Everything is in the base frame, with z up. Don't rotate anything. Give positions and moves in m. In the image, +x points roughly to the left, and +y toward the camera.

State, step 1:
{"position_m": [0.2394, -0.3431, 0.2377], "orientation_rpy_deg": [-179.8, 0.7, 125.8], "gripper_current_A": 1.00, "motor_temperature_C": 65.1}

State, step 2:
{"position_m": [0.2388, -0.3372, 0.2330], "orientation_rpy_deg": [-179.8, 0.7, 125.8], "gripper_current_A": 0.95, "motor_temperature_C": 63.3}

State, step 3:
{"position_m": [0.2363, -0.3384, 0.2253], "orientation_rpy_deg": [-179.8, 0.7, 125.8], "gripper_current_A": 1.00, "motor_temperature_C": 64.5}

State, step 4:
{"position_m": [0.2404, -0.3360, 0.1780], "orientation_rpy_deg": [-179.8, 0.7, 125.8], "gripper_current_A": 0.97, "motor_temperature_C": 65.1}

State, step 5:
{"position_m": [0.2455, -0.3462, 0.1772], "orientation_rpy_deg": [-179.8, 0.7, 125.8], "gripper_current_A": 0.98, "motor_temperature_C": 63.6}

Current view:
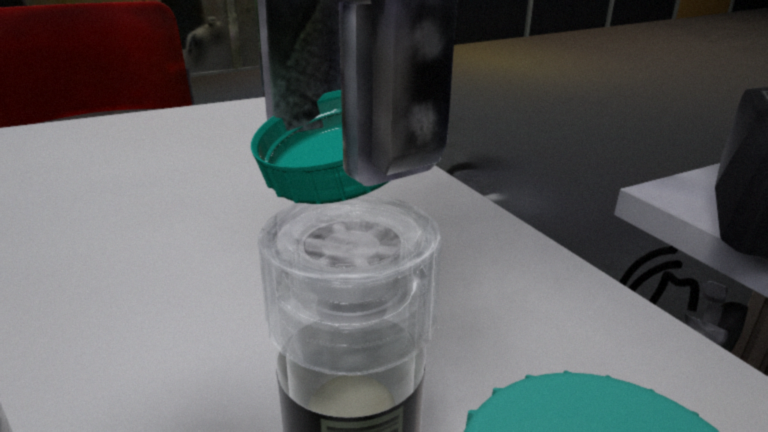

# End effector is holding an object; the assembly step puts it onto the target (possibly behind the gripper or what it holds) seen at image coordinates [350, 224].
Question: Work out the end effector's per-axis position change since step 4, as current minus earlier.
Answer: [0.0051, -0.0102, -0.0008]
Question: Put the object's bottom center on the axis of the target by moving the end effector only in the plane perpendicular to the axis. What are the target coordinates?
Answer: [0.2426, -0.3373, 0.1772]
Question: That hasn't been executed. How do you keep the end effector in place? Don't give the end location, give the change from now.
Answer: [0.0000, 0.0000, 0.0000]
